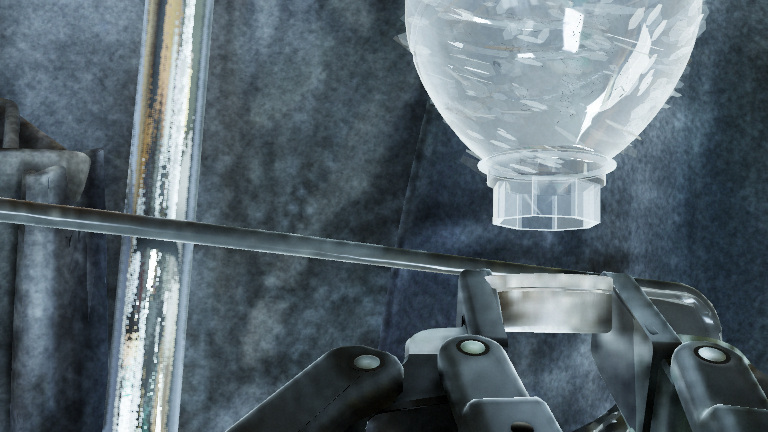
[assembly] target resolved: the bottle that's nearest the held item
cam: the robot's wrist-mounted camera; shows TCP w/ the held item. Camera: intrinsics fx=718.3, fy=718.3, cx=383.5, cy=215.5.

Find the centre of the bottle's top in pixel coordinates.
(544, 223)

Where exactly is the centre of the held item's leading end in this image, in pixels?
(546, 278)

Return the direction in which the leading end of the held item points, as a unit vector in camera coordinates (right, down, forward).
[0.02, -0.99, 0.15]

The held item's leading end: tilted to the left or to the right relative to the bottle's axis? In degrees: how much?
1° left

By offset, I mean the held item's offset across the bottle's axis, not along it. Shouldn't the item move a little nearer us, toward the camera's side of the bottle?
Yes

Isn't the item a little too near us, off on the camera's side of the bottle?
No

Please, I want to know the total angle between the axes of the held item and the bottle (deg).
1
